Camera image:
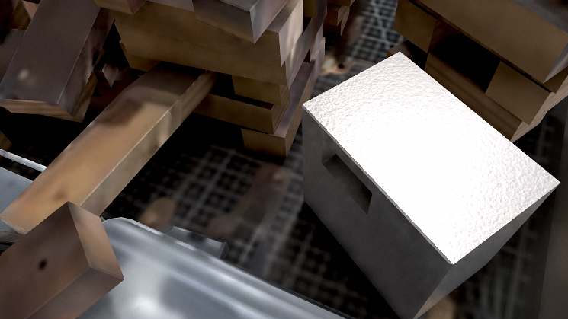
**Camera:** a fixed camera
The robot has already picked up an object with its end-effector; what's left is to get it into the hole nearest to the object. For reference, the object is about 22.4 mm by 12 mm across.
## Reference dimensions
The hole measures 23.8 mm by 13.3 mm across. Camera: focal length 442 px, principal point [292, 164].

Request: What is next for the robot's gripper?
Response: Tilt the object's rear end 8 degrees toward the top of the picture and 15 degrees nearer to the camera, pivoting on its leading end. Roll it 7 degrees clockwise, as seen from its rear end. Shift the object 20 mm toward the bottom of the picture and 6 mm further from the camera. Then slide it straight in.

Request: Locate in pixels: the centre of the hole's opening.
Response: [344, 176]

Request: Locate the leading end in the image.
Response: [96, 238]

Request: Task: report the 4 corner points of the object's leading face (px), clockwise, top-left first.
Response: [67, 199], [100, 217], [125, 279], [91, 265]

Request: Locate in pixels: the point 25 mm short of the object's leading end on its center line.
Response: [16, 302]

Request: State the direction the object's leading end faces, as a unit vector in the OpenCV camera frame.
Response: [0.78, -0.63, 0.04]

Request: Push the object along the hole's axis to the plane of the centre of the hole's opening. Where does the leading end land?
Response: [317, 115]
